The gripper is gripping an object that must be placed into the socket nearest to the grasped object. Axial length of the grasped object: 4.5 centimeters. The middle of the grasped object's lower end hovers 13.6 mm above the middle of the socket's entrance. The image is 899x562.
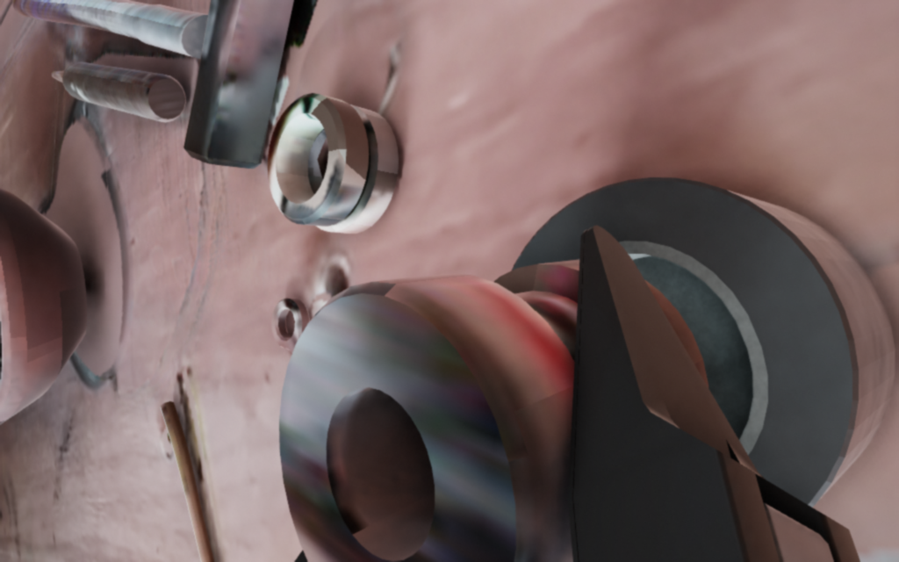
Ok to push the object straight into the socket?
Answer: Yes. It's lined up and straight, so slide it straight in.
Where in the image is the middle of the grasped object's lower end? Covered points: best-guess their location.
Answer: (595, 376)
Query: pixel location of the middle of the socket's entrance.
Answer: (638, 364)
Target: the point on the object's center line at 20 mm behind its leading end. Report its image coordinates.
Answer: (517, 395)
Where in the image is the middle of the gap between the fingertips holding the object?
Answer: (507, 299)
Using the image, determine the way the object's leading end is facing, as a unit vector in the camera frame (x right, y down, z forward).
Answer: [0.65, 0.00, 0.76]
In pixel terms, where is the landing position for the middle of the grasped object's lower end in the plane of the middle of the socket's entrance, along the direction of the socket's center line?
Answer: (637, 367)
